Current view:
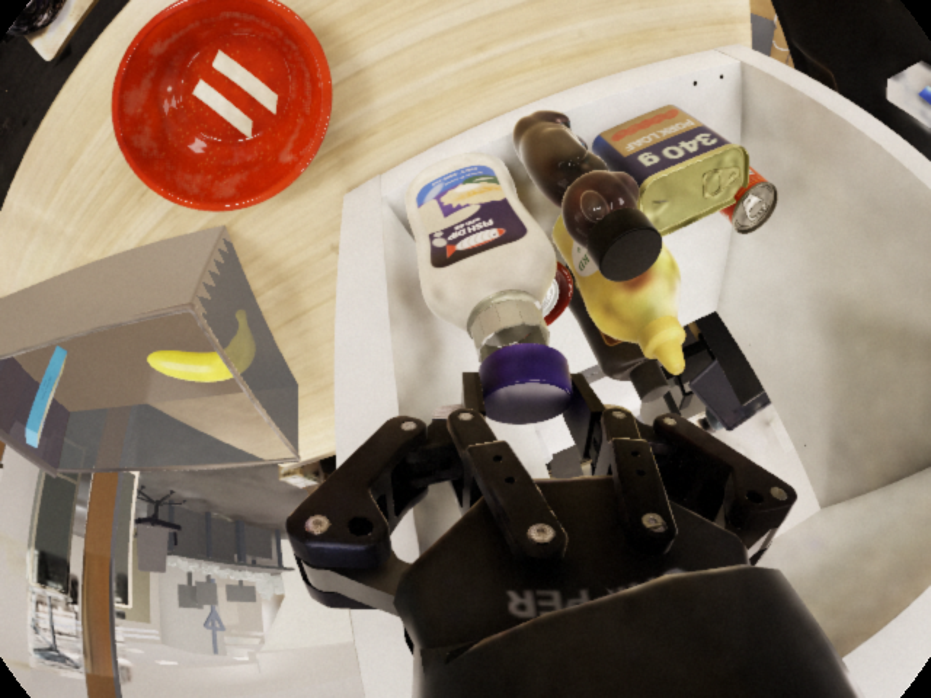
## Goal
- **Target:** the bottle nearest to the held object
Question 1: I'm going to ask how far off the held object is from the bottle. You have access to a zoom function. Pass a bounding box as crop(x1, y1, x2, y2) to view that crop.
crop(460, 250, 620, 410)
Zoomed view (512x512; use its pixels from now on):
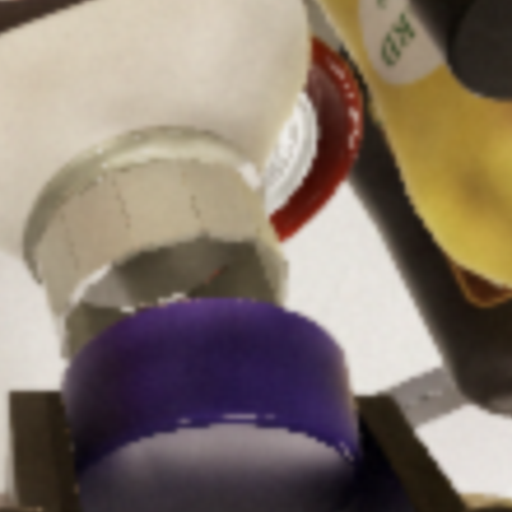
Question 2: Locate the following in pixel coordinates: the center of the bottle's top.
(174, 312)
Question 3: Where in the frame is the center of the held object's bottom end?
(201, 384)
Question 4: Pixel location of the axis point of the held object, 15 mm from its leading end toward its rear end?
(211, 480)
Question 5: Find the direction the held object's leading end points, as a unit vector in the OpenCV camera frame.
[0.00, -0.82, 0.57]
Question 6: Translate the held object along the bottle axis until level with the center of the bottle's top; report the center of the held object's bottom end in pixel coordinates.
(171, 295)
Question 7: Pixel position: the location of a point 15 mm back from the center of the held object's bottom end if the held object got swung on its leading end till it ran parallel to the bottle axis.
(233, 477)
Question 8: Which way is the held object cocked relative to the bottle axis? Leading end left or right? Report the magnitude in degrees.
Right, 11°
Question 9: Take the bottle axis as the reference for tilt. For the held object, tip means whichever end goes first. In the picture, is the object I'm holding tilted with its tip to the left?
No
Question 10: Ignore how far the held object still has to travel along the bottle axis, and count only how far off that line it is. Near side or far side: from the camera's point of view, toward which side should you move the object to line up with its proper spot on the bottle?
Far side
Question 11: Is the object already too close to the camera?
Yes
